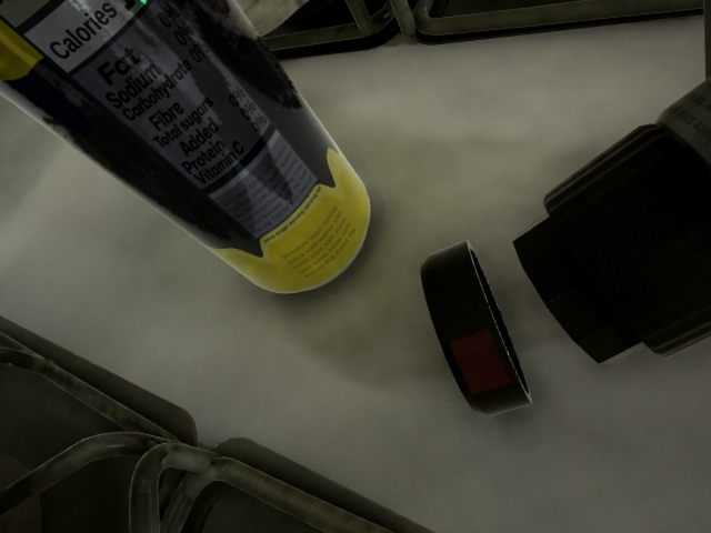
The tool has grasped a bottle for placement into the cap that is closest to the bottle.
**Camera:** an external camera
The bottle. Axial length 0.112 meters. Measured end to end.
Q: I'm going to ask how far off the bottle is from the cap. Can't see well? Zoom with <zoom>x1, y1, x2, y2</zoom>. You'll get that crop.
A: <zoom>281, 60, 711, 490</zoom>
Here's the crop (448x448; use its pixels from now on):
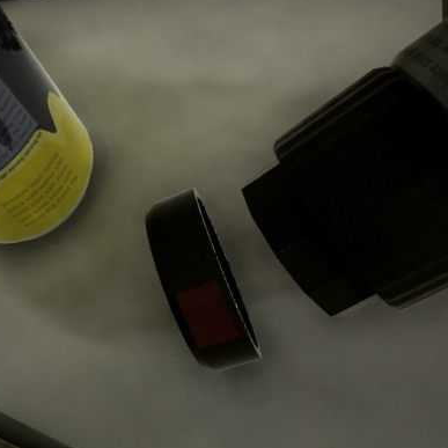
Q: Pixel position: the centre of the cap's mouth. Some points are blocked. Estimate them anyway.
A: [227, 269]
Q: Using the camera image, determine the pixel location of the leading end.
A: [291, 246]
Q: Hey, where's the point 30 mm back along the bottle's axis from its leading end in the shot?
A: [427, 166]
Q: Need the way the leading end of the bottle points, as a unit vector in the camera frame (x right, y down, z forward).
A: [-0.69, 0.55, 0.46]
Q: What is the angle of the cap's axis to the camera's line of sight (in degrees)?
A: 87.2 degrees
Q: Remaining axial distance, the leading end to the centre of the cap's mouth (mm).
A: 14.8 mm
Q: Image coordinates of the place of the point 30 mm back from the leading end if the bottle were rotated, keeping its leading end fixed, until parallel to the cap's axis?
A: [437, 196]
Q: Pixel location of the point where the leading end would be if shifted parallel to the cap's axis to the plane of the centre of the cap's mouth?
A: [226, 269]
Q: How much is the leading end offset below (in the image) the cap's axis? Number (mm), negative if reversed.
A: -0.2
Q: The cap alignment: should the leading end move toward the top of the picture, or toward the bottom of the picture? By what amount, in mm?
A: Down, 0.2 mm
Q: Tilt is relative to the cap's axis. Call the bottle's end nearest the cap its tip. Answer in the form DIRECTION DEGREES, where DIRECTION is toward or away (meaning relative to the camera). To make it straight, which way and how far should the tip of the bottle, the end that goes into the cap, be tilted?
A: toward 15.2
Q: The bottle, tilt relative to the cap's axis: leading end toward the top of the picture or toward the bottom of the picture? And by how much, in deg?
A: Down, 11.8 degrees
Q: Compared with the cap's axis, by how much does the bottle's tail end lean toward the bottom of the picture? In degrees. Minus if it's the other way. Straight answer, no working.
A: -11.8
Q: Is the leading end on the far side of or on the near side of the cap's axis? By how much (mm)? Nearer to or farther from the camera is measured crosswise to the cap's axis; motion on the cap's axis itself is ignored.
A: Unclear from this view: probably between 11.0 mm to the near side and 12.0 mm to the far side. I'd look again from closer, or from another side.
